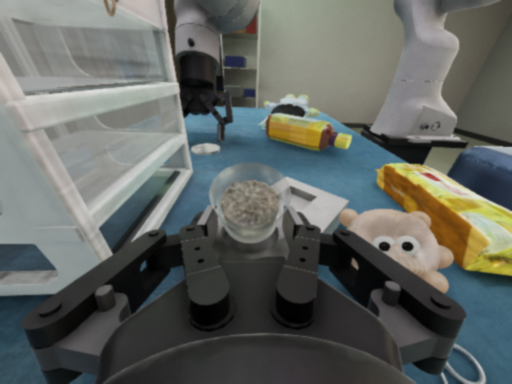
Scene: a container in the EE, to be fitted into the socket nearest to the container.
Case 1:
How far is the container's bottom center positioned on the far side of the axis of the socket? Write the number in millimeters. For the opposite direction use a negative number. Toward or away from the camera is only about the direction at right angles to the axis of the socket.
6.2
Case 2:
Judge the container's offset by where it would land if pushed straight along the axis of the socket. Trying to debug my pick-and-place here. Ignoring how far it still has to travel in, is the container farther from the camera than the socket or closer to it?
Farther
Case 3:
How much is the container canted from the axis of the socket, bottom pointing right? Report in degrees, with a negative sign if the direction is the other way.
0
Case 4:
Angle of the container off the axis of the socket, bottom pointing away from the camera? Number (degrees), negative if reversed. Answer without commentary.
19
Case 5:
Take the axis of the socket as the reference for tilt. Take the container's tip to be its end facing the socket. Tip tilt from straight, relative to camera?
19° away from the camera.
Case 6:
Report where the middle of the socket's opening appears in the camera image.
(250,230)
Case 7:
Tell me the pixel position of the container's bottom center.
(250,218)
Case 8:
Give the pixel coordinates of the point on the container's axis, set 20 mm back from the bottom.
(250,206)
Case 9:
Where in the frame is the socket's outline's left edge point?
(221,230)
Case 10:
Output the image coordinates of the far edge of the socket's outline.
(250,213)
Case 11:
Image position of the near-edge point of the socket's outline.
(249,253)
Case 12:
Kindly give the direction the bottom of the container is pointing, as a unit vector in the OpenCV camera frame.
[-0.03, 0.63, 0.77]
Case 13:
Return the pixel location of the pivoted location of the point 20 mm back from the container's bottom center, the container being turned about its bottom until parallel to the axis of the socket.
(250,200)
